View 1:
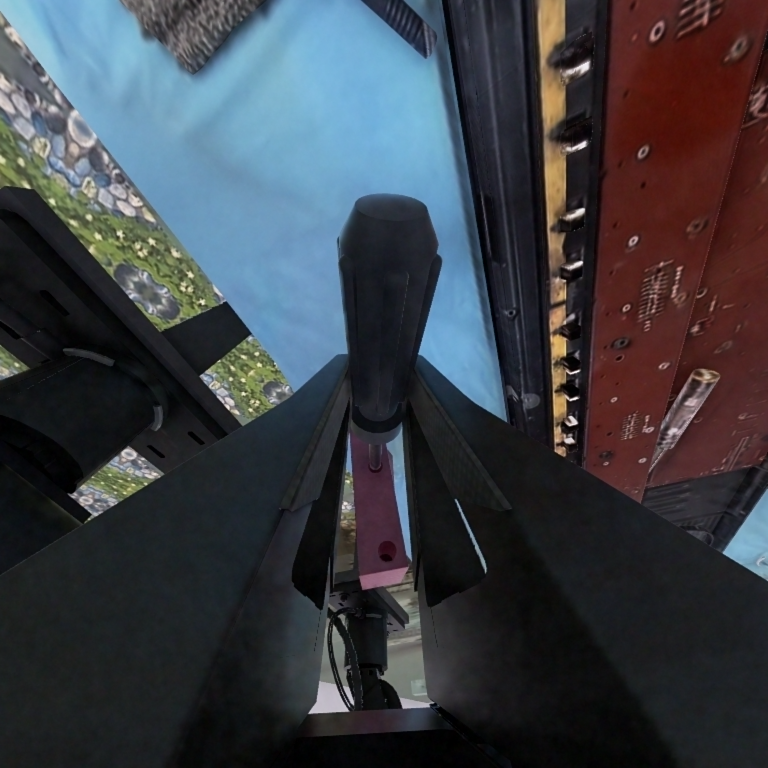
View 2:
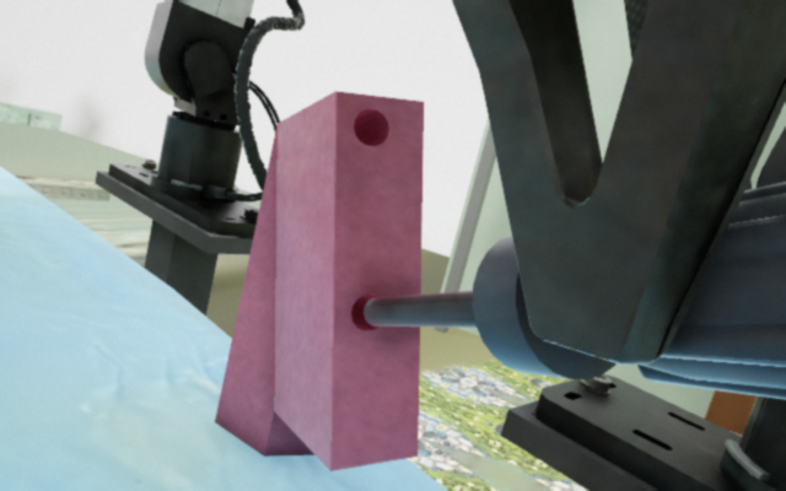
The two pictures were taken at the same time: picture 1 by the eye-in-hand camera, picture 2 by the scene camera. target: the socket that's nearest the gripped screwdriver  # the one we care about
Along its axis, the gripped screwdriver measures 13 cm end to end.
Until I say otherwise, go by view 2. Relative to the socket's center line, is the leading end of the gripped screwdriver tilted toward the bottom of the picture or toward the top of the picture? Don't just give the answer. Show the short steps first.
Leading end at [373, 312]
50 mm back along its center line: [503, 307]
If it were straight, that would be at [505, 354]
The difference has a component of 43.7 px toward the top of the picture
At about 6.46 px/mm, that's 43.7 / 6.46 = 6.8 mm
Its back end leans asin(6.8 / 50) = 8° that way, so its leading end points toward the bottom of the picture
So: Down
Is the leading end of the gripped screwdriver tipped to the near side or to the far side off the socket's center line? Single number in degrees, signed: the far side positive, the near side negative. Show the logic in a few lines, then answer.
Leading end at [373, 312]
50 mm back along its center line: [503, 307]
If it were straight, that would be at [505, 354]
The difference has a component of 12.5 px to the near side
At about 5.25 px/mm, that's 12.5 / 5.25 = 2.4 mm
Its back end leans asin(2.4 / 50) = 3° that way, so its leading end points to the far side
So: 3
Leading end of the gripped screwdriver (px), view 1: [375, 465]
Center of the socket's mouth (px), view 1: [375, 466]
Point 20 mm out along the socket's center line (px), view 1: [375, 448]
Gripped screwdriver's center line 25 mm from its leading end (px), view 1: [376, 448]
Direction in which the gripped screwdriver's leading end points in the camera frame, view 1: [-0.05, 0.60, 0.80]
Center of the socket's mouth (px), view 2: [369, 312]
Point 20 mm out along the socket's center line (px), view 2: [408, 325]
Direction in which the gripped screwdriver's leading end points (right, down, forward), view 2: [-0.43, 0.11, 0.89]
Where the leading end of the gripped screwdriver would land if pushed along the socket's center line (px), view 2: [369, 310]
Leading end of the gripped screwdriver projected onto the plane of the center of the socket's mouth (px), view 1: [375, 466]
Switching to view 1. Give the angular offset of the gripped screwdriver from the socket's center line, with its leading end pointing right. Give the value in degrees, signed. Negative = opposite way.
-1
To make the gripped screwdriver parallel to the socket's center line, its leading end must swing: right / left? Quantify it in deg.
1 degree right
